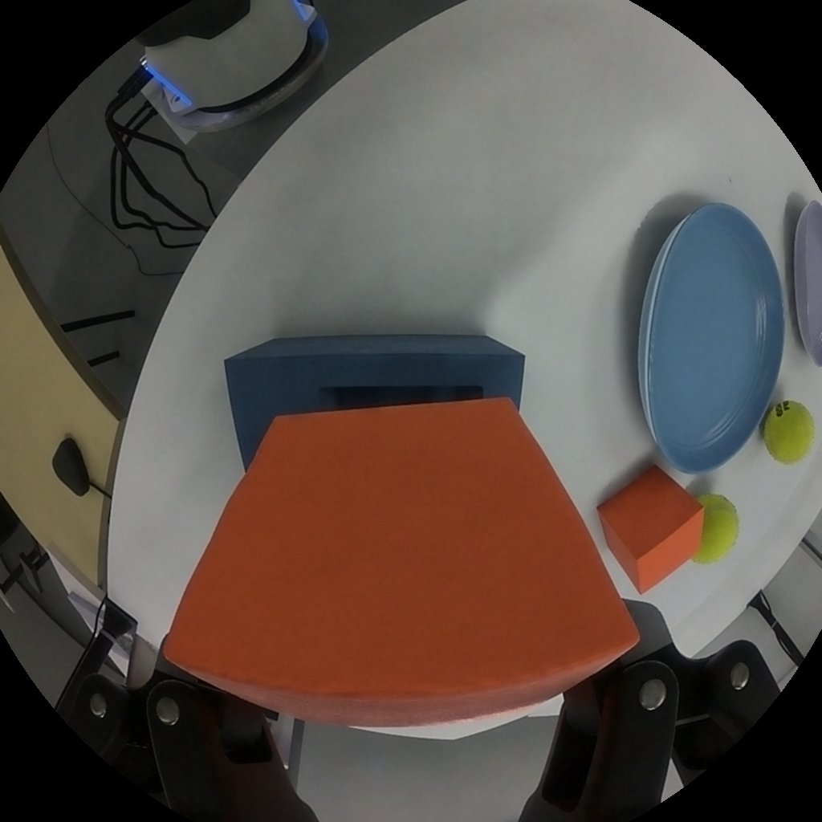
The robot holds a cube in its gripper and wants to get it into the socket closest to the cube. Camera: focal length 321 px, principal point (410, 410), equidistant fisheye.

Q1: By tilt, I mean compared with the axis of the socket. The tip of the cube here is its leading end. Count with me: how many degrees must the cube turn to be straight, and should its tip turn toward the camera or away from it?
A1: 10 degrees, away from the camera.
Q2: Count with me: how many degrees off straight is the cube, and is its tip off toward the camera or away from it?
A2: 10 degrees, toward the camera.
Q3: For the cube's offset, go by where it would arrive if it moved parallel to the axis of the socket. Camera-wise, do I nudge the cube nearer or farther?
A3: farther
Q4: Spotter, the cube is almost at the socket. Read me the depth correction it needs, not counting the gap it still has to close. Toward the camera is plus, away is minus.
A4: -7 mm
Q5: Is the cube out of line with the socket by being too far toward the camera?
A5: Yes
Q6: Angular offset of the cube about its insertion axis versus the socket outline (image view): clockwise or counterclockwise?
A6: counterclockwise
